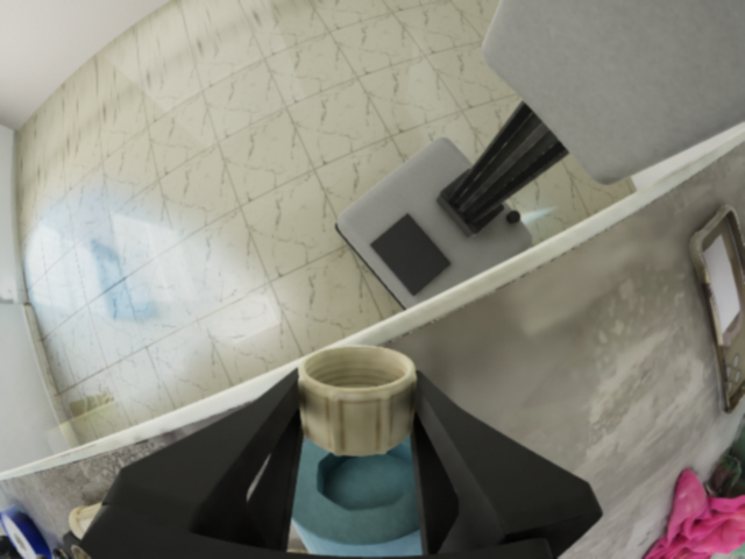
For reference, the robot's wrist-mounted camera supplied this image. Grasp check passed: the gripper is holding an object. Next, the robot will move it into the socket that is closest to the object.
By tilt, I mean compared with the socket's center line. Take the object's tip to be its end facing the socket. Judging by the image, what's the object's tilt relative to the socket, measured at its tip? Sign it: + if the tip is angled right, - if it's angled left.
-9°

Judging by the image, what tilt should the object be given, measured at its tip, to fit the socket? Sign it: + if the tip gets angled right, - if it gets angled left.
9°

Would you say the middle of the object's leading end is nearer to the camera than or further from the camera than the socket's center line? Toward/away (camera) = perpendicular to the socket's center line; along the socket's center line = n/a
nearer

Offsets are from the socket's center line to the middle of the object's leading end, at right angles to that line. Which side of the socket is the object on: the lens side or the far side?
the lens side

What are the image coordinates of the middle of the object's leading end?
(357, 427)

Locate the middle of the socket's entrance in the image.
(366, 470)

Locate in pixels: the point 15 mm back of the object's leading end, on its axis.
(357, 391)

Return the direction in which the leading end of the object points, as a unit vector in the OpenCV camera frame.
[0.00, 0.99, 0.15]

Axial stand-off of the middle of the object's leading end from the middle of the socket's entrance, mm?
26 mm

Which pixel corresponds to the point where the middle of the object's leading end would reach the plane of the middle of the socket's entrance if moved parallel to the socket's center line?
(368, 476)

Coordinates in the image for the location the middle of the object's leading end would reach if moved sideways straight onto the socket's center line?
(355, 421)

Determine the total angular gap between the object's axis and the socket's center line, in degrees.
10
